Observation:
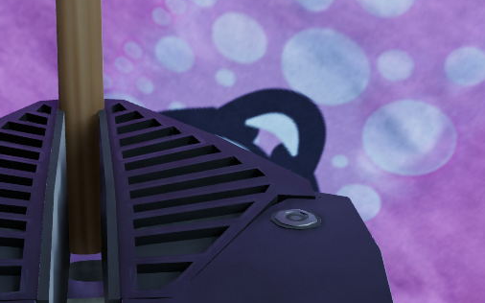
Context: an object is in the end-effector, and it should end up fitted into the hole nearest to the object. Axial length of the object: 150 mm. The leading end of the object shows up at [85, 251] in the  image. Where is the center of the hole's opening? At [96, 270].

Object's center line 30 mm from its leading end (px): [80, 81]
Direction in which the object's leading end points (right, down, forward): [0.02, 0.90, 0.44]
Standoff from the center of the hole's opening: 3.0 mm
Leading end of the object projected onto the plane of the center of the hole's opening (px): [86, 266]
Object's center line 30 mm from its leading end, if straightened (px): [80, 82]

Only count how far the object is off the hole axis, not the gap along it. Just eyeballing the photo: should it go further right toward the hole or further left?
It should go further right.

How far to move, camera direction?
1.7 mm toward the camera.

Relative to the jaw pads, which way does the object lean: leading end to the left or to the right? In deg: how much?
0 degrees
